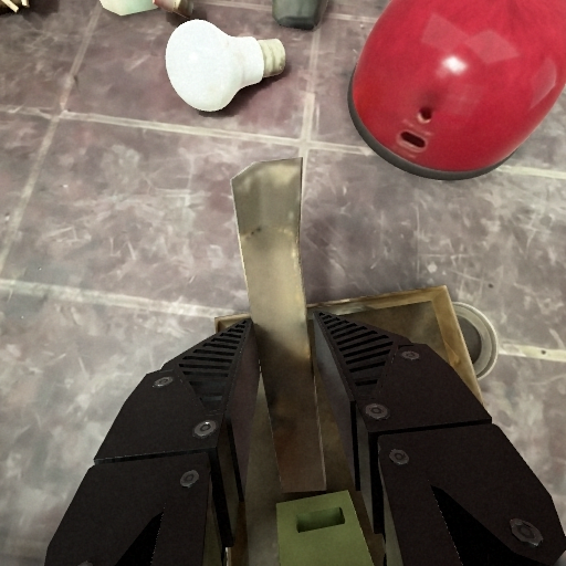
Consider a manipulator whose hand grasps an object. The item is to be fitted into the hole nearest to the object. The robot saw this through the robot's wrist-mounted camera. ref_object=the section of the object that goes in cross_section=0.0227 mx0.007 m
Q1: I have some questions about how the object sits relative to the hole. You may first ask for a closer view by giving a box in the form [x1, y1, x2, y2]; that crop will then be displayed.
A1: [230, 330, 460, 560]
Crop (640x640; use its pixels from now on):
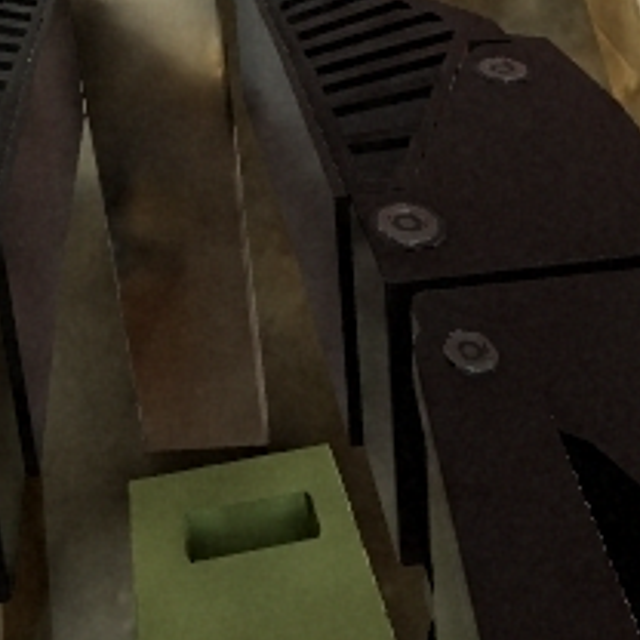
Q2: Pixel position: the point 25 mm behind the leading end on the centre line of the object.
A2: (190, 314)
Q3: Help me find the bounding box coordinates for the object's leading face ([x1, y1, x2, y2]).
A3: [145, 417, 269, 455]
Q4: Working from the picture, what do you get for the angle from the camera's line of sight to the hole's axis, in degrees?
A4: 39.6
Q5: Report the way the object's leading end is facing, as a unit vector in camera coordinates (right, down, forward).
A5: [0.13, 0.98, 0.18]
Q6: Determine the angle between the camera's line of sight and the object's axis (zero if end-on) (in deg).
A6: 43.7
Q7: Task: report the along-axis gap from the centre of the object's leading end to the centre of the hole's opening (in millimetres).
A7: 20
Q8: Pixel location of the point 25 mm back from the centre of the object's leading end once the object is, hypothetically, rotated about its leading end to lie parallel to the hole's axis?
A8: (190, 313)
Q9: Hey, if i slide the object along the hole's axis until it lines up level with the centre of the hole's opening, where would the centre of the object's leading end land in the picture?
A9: (220, 526)
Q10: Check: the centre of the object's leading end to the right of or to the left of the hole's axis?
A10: left
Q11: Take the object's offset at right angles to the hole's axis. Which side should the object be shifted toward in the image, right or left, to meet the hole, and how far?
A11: Right, 5 mm
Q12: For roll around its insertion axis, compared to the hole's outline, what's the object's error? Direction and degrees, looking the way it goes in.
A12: Clockwise 10.7°
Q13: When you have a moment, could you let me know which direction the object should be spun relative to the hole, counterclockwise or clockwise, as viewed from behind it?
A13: Counterclockwise
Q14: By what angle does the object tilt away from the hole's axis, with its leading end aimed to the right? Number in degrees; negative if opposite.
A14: -0.2
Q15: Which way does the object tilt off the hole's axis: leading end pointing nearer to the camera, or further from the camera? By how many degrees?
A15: 0.1° further
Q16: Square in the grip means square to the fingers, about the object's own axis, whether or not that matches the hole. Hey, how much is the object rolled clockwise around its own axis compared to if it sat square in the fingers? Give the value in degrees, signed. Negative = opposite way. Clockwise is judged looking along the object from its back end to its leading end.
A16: 7.3
